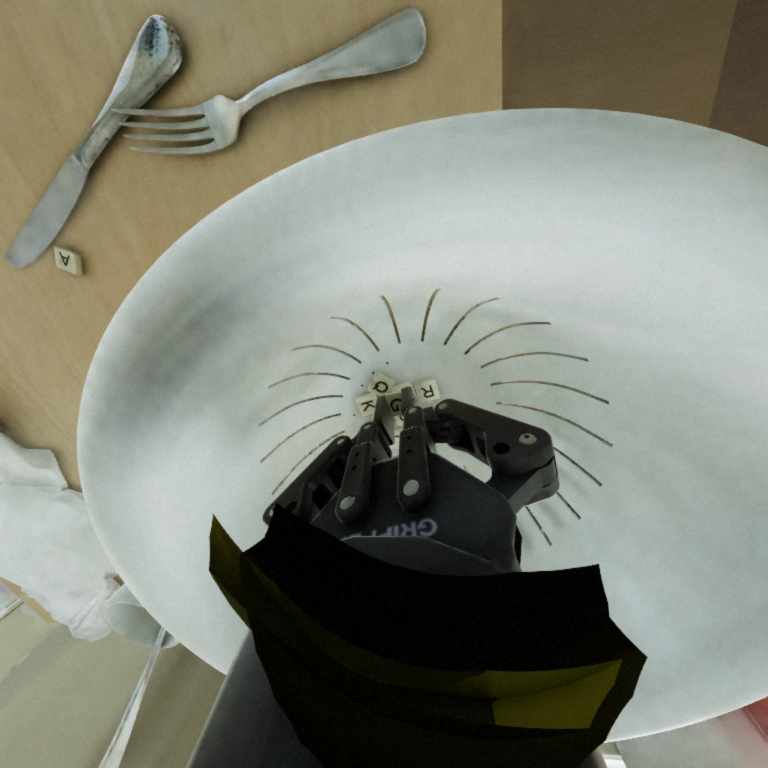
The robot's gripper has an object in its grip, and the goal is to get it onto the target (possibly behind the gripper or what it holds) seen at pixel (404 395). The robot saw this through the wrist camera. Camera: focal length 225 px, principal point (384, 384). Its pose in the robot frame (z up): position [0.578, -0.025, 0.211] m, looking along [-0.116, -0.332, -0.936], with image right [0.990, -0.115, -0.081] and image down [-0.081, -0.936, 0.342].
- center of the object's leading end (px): (398, 402)
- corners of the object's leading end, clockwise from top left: (384, 393), (407, 389), (411, 411), (389, 415)
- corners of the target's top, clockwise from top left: (390, 389), (410, 382), (418, 400), (398, 407)
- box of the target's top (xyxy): [390, 382, 418, 407]
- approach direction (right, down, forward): [0.08, -0.34, 0.94]
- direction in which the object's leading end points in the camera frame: [0.13, -0.22, 0.97]
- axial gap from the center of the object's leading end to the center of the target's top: 20 mm
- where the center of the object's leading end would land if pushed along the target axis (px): (398, 393)
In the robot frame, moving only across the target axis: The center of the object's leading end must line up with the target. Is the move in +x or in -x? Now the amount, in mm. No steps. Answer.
+x, 5 mm
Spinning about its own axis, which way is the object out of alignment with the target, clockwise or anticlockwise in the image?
It's out clockwise.
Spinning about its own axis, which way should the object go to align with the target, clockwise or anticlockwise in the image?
It should go anticlockwise.
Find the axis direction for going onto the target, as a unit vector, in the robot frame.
[0.00, 0.00, -1.00]
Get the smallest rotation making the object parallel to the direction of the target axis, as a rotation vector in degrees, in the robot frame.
[7, 2, 0]
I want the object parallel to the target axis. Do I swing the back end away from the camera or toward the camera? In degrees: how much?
Unclear from this view: somewhere between 1 degree away and 30 degrees away. A closer look or another angle would help.
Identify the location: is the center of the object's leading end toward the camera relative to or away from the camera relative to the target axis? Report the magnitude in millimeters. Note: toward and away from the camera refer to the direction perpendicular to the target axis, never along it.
toward, 1 mm
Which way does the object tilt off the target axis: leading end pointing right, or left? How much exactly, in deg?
Unclear from this view: probably between 6 degrees left and 23 degrees right. I'd look again from closer, or from another side.
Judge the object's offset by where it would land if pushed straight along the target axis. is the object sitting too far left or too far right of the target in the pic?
too far left
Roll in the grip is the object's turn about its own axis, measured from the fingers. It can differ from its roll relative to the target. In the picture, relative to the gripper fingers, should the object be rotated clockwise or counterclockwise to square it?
It should be rotated counterclockwise.
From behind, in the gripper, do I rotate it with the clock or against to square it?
against
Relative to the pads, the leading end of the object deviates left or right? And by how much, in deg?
Unclear from this view: probably between 31 degrees left and 10 degrees right. I'd look again from closer, or from another side.
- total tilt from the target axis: 8 degrees
